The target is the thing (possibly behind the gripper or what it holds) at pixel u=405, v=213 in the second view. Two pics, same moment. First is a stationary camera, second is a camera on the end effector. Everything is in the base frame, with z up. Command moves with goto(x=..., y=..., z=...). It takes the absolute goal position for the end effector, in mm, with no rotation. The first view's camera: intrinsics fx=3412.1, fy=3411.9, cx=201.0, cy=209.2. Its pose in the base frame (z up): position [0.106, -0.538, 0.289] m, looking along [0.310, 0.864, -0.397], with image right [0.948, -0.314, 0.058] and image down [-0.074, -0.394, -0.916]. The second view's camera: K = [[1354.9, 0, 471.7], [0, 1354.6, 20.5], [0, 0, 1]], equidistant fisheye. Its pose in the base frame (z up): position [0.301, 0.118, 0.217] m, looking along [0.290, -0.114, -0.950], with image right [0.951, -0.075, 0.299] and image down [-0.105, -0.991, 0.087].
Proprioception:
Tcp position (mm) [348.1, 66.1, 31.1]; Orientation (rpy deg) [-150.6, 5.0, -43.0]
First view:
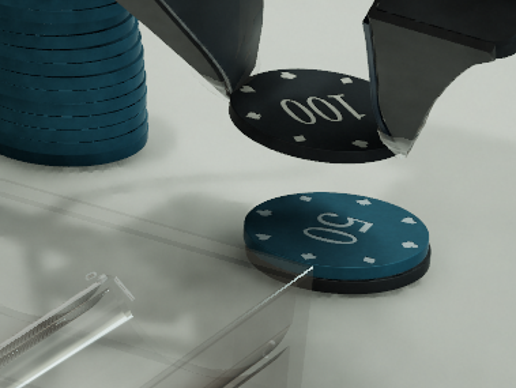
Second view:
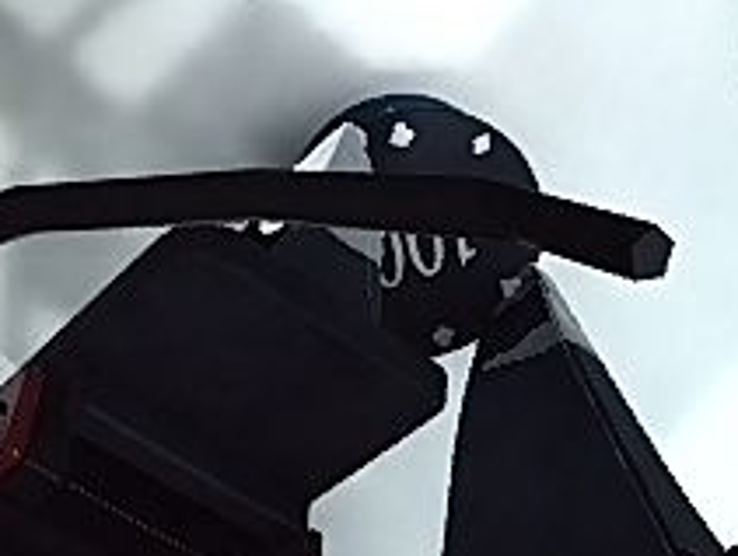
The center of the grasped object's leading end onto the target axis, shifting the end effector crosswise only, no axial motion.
goto(x=352.2, y=63.2, z=31.1)

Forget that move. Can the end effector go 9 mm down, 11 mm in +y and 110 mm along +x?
goto(x=458.1, y=77.1, z=22.1)
